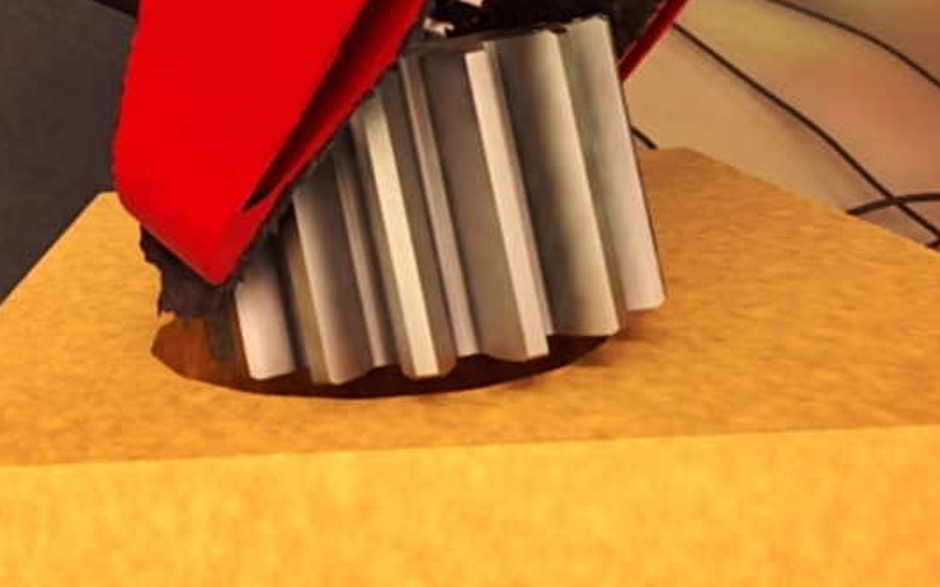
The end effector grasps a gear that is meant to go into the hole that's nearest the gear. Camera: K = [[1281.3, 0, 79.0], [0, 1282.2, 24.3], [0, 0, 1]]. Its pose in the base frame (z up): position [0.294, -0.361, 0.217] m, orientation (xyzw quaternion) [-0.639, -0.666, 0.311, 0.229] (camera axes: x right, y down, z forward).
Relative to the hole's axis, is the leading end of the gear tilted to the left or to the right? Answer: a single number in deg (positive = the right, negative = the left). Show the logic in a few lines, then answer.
Leading end at [429, 316]
20 mm back along its center line: [386, 110]
If it were straight, that would be at [408, 108]
The difference has a component of 21.8 px to the left
At about 10.74 px/mm, that's 21.8 / 10.74 = 2.0 mm
Its tail end leans asin(2.0 / 20) = 6° that way, so its leading end points to the right
=> 6
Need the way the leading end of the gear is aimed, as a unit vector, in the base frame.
[0.70, 0.19, -0.69]
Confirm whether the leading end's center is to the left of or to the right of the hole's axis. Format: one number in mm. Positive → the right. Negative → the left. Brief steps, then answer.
Leading end at [429, 316], hole at [371, 326]
Gap along the axis ≈ 2.4 mm
Pushed straight in, it lands at [432, 340]
Its miss has a component of 58.4 px to the right
Scale that way ≈ 10.44 px/mm
Offset = 58.4 / 10.44 = 5.6 mm
=> 5.6
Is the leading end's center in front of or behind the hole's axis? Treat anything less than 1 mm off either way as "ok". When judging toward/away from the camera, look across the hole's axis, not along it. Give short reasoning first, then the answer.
Leading end at [429, 316], hole at [371, 326]
Gap along the axis ≈ 2.4 mm
Pushed straight in, it lands at [432, 340]
Its miss has a component of 16.7 px toward the viewer
Scale that way ≈ 2.81 px/mm
Offset = 16.7 / 2.81 = 5.9 mm
=> In front
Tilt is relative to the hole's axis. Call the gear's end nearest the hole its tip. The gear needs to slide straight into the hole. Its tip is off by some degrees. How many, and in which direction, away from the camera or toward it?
2 degrees, toward the camera.
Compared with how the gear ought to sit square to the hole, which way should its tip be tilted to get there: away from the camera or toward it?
Away from the camera
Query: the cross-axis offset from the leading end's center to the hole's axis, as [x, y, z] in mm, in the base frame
[-4.4, -5.0, -4.8]
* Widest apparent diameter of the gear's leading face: 457 px
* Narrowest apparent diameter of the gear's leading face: 106 px
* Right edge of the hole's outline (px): [608, 316]
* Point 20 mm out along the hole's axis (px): [352, 130]
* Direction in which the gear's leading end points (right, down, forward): [0.20, 0.98, -0.04]
